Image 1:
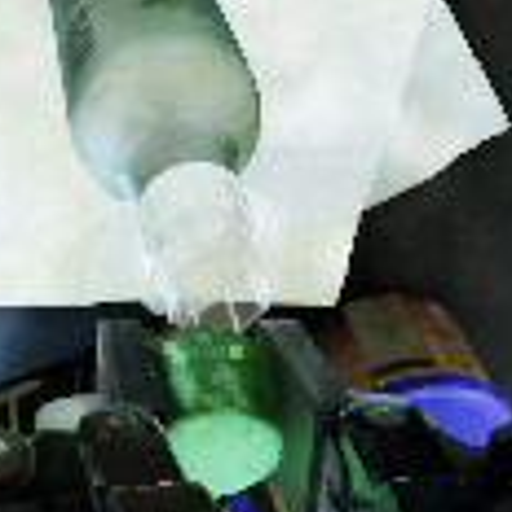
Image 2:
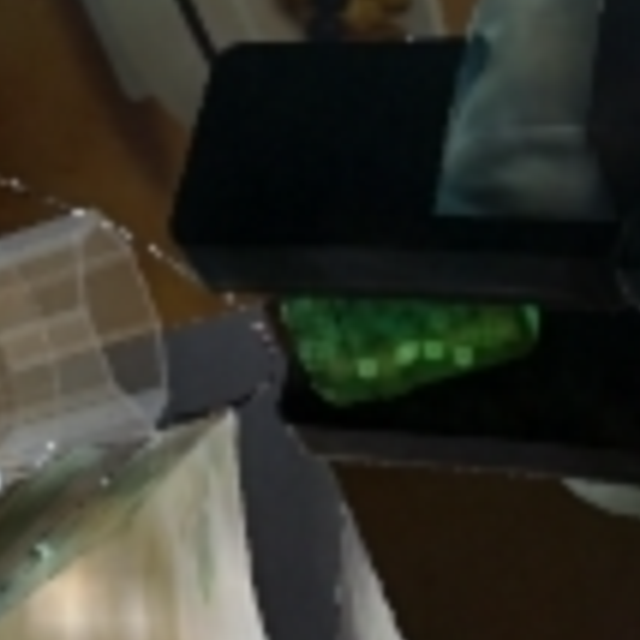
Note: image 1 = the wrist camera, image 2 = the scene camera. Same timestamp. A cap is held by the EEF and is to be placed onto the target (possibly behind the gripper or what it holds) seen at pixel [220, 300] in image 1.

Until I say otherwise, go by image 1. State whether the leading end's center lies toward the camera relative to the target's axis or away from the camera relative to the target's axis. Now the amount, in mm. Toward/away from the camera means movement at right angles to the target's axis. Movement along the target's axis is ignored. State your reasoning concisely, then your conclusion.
Image 1: leading end at [195, 373], target at [220, 300]
Image 2: leading end at [300, 272], target at [122, 316]
Let g be the gap along the axis, d the offset away from image 1's camera, and s the offset to the right in image 1
s ≈ -8.2 mm
In image 1 it looks 11.8 mm out along the axis: 0.69 g + 0.72 d + 0.02 s = 11.8
In image 2 it looks 0.9 mm across the axis (down is positive): -0.94 d - 0.34 s = 0.9
Solving: g = 15.2 mm, d = 2.0 mm
Answer: 2.0 mm away
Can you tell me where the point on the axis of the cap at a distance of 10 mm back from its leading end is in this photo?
[205, 413]
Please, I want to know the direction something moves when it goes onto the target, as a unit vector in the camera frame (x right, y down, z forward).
[-0.08, -0.67, 0.74]
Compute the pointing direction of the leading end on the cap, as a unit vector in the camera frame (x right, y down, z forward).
[-0.06, -0.66, 0.75]
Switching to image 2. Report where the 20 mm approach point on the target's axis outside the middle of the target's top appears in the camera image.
[330, 252]
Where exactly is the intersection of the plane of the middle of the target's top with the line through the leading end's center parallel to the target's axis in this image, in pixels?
[151, 317]
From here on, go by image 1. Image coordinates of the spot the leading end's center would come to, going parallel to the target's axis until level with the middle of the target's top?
[181, 318]
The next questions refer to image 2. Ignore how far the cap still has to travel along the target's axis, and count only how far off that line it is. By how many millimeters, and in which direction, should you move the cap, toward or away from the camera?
8.4 mm toward the camera
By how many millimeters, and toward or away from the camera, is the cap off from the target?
8.4 mm away from the camera.
